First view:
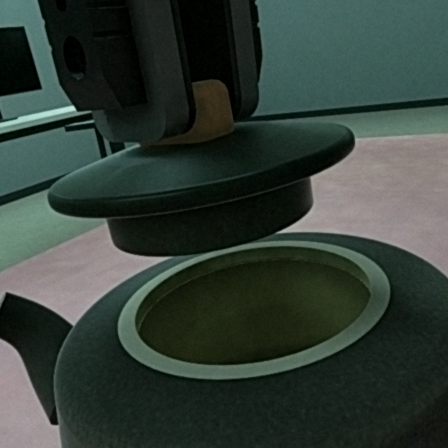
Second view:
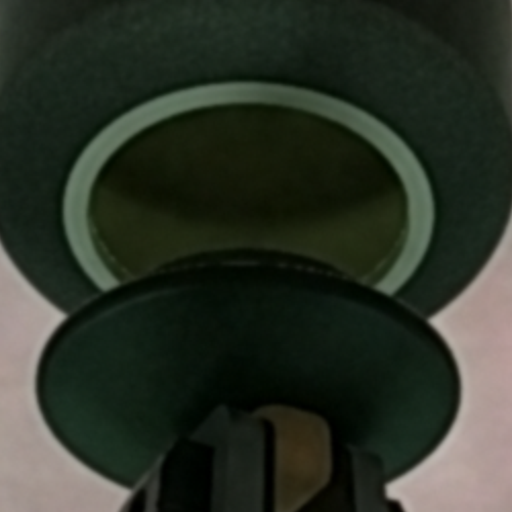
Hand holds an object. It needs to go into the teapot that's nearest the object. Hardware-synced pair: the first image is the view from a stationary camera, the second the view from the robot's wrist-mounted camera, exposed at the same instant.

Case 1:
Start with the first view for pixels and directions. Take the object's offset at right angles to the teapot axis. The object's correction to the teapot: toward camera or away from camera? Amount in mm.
Toward camera, 1.6 mm.

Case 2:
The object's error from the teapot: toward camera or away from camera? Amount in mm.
Away from camera, 1.6 mm.

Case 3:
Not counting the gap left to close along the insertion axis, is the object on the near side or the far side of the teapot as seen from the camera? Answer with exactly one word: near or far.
far

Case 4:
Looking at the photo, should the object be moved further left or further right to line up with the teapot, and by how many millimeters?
Further right, 4.8 mm

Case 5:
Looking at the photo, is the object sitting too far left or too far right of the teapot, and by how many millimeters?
Too far left, 4.8 mm
